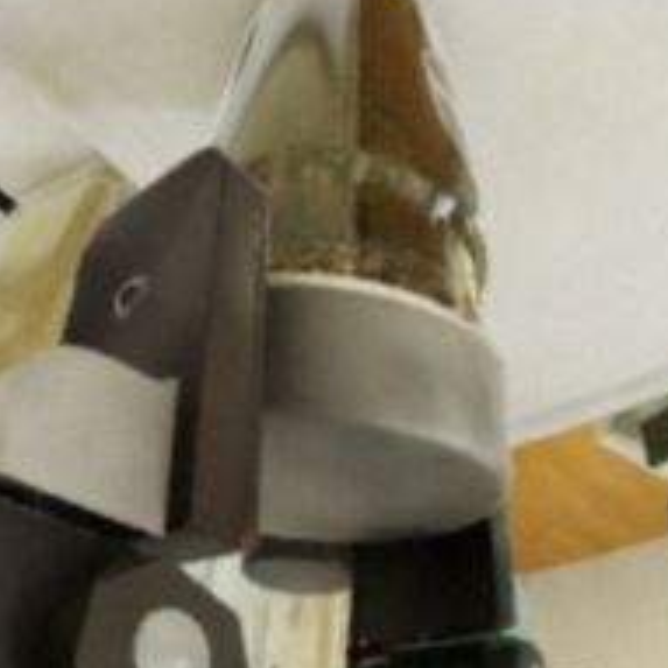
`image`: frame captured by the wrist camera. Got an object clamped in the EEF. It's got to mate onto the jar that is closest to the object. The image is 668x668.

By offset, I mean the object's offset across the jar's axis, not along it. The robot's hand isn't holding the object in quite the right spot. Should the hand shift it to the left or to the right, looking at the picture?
It should shift it to the right.

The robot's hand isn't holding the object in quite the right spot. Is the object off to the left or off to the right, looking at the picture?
It's off to the left.

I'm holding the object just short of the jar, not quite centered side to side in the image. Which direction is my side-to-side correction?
Rightward.

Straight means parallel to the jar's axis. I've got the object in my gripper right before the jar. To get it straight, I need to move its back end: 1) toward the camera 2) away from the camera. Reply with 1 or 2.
1
